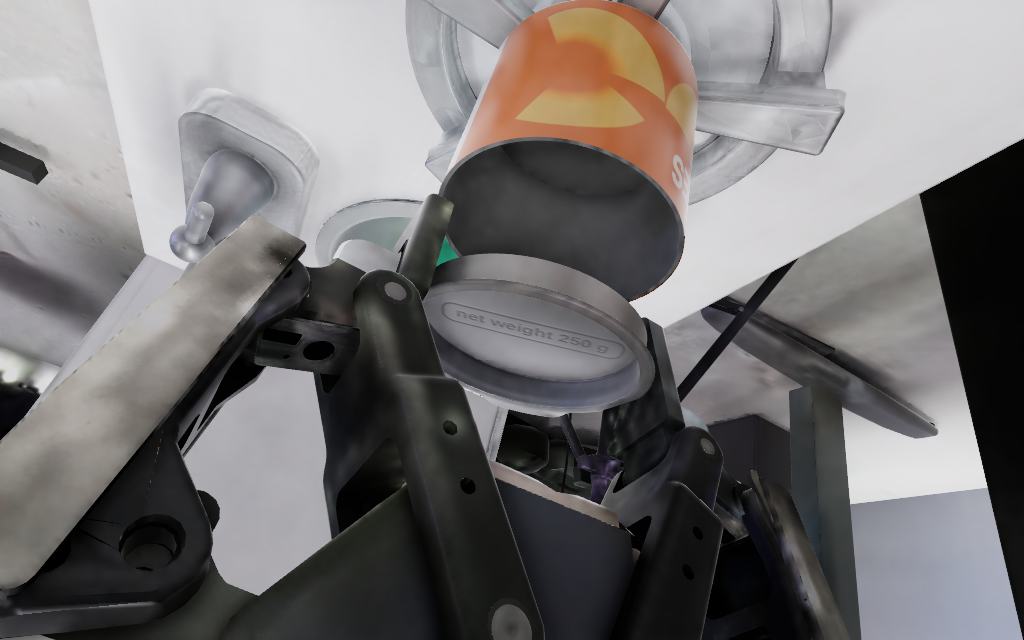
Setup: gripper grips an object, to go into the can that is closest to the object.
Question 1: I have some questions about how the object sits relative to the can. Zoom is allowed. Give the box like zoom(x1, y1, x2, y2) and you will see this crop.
zoom(330, 0, 820, 490)
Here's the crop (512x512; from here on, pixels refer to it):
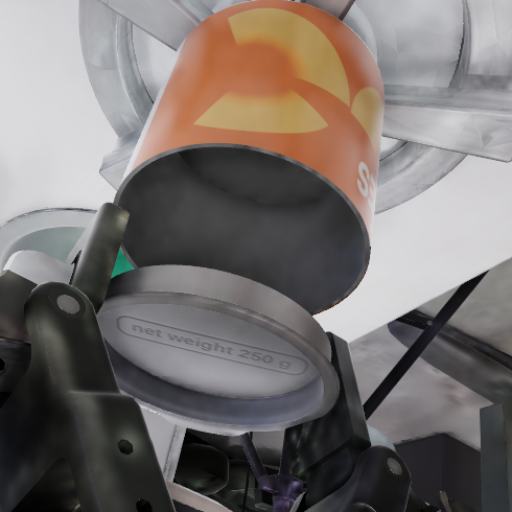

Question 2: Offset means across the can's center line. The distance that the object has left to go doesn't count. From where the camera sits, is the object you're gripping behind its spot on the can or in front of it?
Behind

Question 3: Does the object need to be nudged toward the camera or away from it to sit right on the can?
Toward it
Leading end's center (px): [208, 341]
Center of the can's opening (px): [235, 247]
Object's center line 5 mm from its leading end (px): [203, 358]
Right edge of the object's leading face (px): [325, 371]
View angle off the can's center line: 50°
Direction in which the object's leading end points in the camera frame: [0.23, -0.84, 0.49]
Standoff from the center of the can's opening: 21 mm
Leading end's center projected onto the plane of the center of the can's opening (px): [225, 276]
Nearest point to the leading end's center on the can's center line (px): [218, 315]
